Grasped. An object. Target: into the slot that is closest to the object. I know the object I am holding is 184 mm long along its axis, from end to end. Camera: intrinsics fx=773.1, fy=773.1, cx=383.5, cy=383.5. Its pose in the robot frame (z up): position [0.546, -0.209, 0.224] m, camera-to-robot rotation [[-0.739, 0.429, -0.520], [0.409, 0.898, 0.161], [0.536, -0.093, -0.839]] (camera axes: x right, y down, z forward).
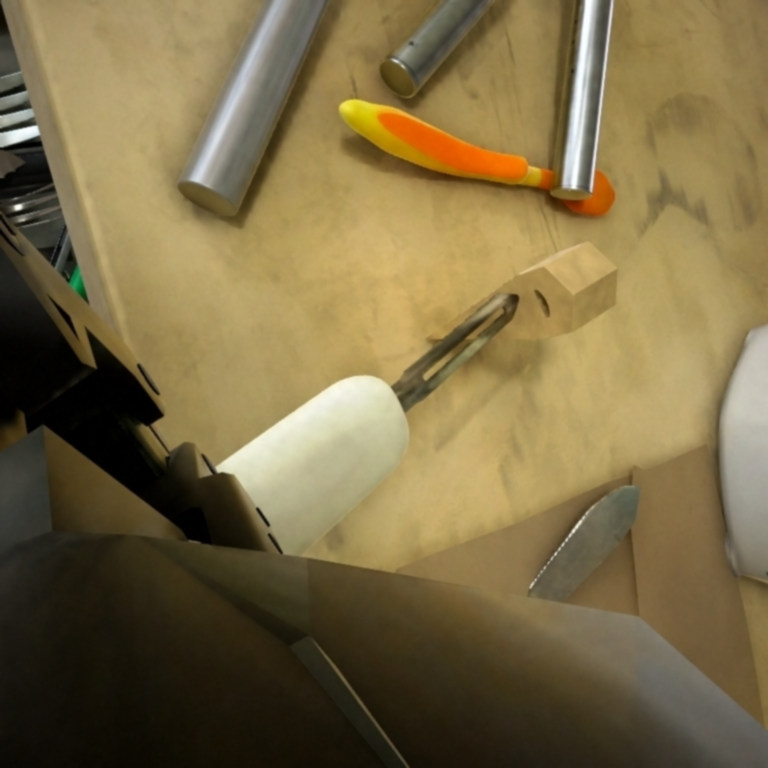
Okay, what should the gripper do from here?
Swing the object's tail end 6 degrees up in the image and 6 degrees away from the camera, pivoting on its leading end. Shift the object 6.2 mm down in the image and 1.2 mm toward the camera. Then guide it straight in.

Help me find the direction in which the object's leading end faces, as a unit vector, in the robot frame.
[-0.99, -0.08, -0.12]

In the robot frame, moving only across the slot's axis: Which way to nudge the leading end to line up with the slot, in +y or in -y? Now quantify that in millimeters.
+y, 5.9 mm

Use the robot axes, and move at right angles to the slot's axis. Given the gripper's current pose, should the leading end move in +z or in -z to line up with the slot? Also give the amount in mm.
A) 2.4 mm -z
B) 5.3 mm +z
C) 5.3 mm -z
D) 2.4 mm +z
D

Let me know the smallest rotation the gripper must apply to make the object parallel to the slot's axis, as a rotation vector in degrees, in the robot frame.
[0, 7, -5]

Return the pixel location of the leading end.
[518, 296]

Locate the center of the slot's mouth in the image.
[543, 303]

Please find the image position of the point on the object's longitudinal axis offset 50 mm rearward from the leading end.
[426, 370]

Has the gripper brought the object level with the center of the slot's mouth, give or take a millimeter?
no

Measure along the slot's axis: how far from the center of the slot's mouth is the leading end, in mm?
6.9 mm

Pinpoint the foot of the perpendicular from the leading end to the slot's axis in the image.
[530, 311]

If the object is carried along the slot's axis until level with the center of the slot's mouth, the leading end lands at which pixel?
[531, 288]
